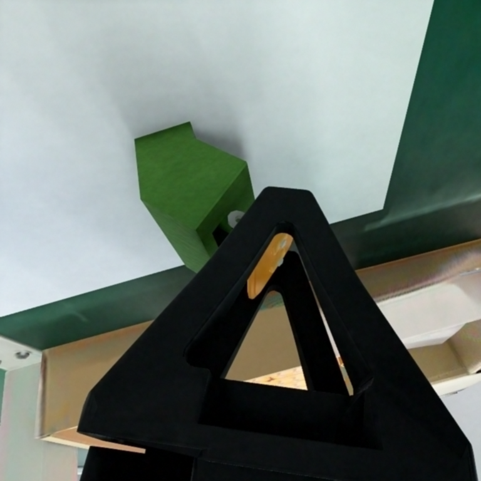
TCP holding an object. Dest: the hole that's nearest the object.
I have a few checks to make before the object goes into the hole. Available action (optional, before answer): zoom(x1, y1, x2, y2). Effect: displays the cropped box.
zoom(180, 140, 310, 270)
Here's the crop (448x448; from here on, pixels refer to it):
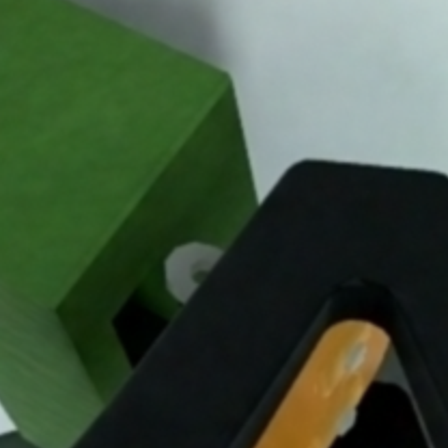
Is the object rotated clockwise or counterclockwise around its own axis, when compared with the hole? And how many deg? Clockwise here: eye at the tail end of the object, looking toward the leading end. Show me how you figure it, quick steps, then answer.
Across its leading end, its midline runs from (158, 314) to (187, 277)
Matched to the hole, that would run from (158, 315) to (186, 275)
So it's rolled about 8° clockwise
Final answer: Clockwise, 8 degrees
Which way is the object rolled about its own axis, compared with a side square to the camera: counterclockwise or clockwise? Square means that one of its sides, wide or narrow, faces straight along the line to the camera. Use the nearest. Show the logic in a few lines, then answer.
Across its leading end, its midline runs from (158, 314) to (187, 277)
Square to the camera, that would run from (160, 318) to (184, 272)
So it's rolled about 28° clockwise
Final answer: Clockwise
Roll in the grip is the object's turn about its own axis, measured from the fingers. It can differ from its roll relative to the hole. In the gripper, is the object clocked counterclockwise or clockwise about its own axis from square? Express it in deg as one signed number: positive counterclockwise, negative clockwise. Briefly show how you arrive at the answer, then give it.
Across its leading end, its midline runs from (158, 314) to (187, 277)
Square in the fingers, that would run from (158, 313) to (187, 277)
So it's rolled about 1° counterclockwise
Final answer: +1
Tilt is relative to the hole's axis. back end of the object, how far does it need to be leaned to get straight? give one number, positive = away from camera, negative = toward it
-4°
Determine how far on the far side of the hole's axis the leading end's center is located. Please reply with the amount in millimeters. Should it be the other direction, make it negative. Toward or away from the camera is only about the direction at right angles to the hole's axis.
-9.9
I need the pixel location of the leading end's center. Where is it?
(172, 295)
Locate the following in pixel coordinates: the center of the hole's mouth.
(152, 327)
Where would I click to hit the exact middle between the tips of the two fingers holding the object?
(353, 290)
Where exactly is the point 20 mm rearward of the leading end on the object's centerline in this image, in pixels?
(347, 388)
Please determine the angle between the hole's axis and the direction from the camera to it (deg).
66 degrees
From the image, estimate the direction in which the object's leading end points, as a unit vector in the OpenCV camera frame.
[-0.84, -0.45, 0.30]
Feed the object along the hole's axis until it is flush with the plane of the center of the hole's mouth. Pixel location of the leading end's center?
(134, 275)
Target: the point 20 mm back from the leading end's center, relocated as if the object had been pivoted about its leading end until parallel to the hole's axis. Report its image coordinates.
(343, 387)
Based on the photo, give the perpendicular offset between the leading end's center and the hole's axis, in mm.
10.6 mm
